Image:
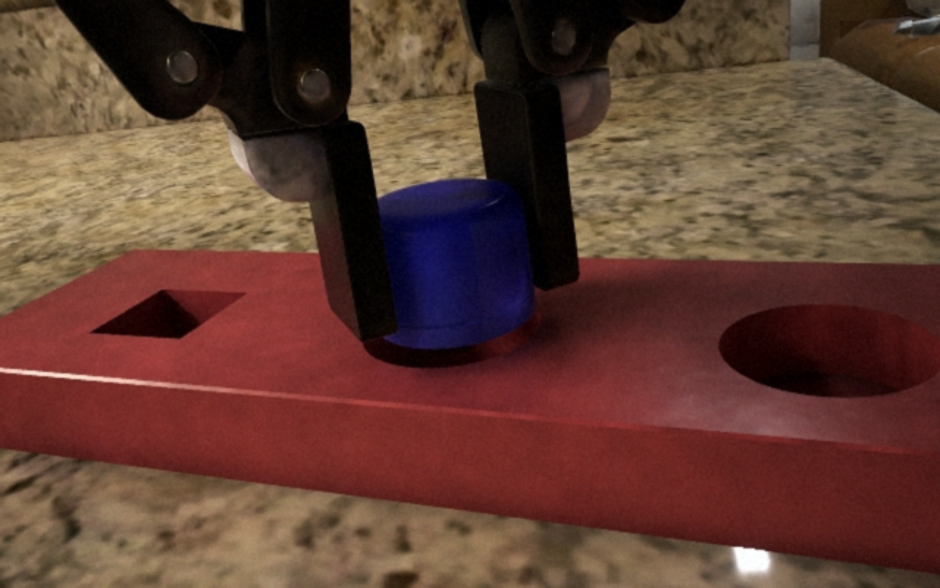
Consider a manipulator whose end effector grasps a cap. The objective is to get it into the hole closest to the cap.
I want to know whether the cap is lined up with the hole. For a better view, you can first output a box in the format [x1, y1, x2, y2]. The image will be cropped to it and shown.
[260, 120, 580, 440]
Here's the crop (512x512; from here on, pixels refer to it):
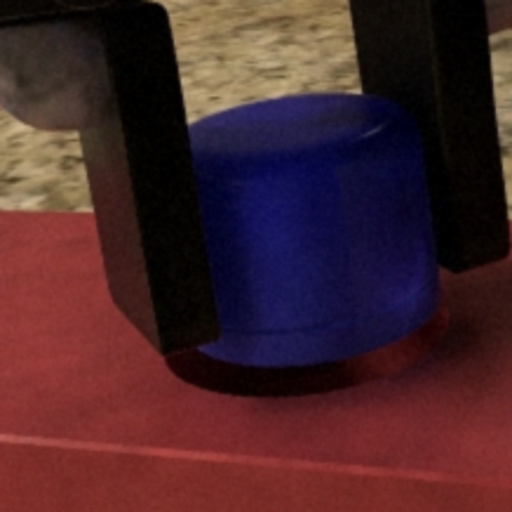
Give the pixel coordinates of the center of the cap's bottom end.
(313, 310)
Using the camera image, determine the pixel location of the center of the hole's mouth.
(305, 330)
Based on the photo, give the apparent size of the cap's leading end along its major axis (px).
258 px
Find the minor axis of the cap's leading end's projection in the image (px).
100 px
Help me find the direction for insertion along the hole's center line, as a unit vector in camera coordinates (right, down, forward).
[0.12, 0.92, 0.37]
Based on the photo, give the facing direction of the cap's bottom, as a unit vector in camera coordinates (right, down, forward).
[0.13, 0.92, 0.37]
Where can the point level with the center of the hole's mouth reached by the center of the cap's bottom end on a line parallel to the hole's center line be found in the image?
(316, 333)
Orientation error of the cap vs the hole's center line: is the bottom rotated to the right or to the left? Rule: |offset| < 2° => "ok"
ok
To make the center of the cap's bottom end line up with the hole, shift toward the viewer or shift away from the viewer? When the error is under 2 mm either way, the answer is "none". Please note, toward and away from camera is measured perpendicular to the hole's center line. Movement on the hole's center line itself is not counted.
none
